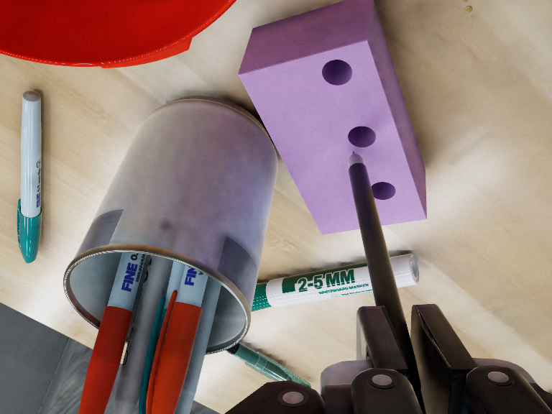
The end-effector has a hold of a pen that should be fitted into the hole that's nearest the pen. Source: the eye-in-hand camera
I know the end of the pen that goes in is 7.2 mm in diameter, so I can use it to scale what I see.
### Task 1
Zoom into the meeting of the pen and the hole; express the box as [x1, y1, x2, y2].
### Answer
[310, 100, 420, 210]
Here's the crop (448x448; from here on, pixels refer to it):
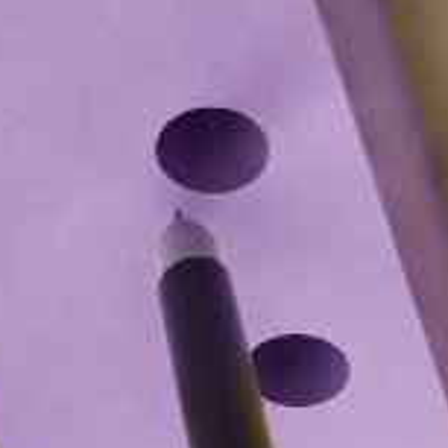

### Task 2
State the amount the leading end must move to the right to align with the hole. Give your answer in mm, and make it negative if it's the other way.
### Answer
3

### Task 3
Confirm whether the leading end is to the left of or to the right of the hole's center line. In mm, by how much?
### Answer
3 mm left

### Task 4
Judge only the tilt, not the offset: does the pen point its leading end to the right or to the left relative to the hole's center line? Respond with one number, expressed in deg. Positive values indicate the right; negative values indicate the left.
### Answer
-9

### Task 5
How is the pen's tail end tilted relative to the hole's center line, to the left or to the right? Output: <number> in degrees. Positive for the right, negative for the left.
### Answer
9

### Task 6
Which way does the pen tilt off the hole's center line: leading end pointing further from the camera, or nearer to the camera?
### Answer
Further

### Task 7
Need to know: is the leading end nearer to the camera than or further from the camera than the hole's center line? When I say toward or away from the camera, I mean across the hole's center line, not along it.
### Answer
Further

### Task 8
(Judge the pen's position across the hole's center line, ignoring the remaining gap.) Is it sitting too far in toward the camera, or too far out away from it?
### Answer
Too far out away from it
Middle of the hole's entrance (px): (212, 151)
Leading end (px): (176, 211)
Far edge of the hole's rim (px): (208, 193)
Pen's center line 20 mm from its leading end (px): (201, 316)
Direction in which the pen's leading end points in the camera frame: [-0.01, -0.57, 0.82]
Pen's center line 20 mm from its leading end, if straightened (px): (164, 352)
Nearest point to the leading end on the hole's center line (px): (211, 155)
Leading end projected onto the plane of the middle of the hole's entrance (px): (177, 206)
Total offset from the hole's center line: 8 mm
